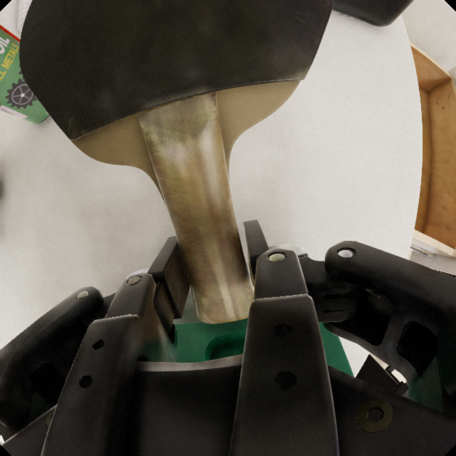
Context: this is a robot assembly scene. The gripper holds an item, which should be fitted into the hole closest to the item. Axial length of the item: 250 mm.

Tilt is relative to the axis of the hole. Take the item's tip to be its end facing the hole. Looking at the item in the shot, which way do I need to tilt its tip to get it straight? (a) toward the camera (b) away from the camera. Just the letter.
b

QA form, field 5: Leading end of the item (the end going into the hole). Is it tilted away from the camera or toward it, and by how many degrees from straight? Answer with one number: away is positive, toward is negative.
-9°

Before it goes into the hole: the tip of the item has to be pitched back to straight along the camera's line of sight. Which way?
Away from the lens

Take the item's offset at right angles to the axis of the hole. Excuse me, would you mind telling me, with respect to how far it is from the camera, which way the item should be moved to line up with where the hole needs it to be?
Nearer the camera

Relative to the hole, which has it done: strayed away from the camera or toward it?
away
